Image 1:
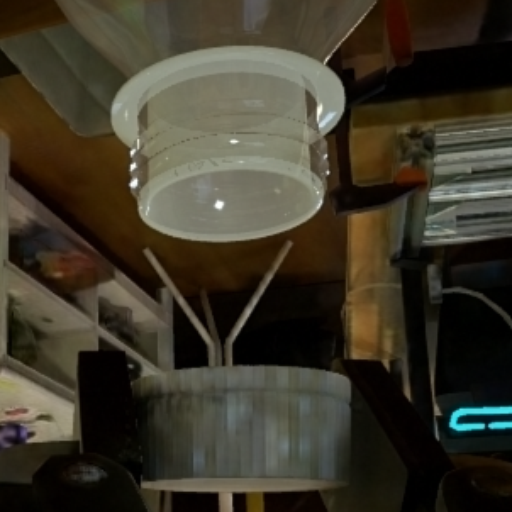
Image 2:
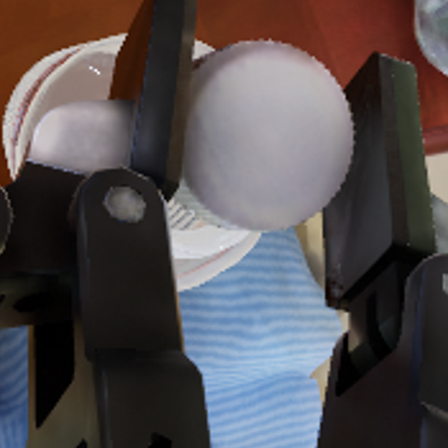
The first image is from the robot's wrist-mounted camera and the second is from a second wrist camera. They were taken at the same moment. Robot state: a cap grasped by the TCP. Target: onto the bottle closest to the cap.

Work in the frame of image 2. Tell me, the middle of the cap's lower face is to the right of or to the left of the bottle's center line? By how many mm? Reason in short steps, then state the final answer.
Leading end at x=238, y=138, bottle at x=204, y=188
Gap along the axis ≈ 22.1 mm
Pushed straight on, it lands at x=207, y=132
Its miss has a component of 2.3 px right
Scale that way ≈ 5.16 px/mm
Offset = 2.3 / 5.16 = 0.4 mm
Final answer: 0.4 mm right
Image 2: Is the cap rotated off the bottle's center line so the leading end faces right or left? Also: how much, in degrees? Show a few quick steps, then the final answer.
Leading end at x=238, y=138
10 mm back along its center line: x=256, y=136
If it were straight, that would be at x=255, y=142
The difference has a component of 1.7 px right
At about 6.13 px/mm, that's 1.7 / 6.13 = 0.3 mm
Its back end leans asin(0.3 / 10) = 2° that way, so its leading end points left
Final answer: 2° left
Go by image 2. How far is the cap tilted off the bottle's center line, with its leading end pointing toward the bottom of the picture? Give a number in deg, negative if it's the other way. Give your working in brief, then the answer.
Leading end at x=238, y=138
10 mm back along its center line: x=256, y=136
If it were straight, that would be at x=255, y=142
The difference has a component of 6.3 px toward the top of the picture
At about 6.38 px/mm, that's 6.3 / 6.38 = 1.0 mm
Its back end leans asin(1.0 / 10) = 6° that way, so its leading end points toward the bottom of the picture
Final answer: 6
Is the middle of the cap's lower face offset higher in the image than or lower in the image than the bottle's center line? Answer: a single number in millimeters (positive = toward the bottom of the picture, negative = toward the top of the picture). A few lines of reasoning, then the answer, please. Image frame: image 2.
Leading end at x=238, y=138, bottle at x=204, y=188
Gap along the axis ≈ 22.1 mm
Pushed straight on, it lands at x=207, y=132
Its miss has a component of 56.0 px toward the top of the picture
Scale that way ≈ 5.3 px/mm
Offset = 56.0 / 5.3 = 10.6 mm
Final answer: -10.6
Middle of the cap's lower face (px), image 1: x=238, y=383
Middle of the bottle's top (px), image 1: x=229, y=207
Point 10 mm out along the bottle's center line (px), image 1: x=231, y=276
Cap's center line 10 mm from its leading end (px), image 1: x=239, y=453
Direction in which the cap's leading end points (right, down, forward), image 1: [0.01, -0.99, 0.12]
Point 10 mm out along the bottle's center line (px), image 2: x=217, y=194
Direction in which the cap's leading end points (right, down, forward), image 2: [-0.29, 0.08, 0.95]
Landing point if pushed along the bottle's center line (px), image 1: x=234, y=236
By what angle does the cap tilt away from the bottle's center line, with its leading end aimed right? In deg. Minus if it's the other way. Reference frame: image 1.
1
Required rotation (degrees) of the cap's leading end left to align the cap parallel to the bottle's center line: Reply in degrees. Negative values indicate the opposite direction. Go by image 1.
1
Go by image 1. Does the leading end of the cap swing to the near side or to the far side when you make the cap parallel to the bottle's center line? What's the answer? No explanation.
Far side
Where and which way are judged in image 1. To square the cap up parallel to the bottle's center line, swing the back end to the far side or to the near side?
Near side
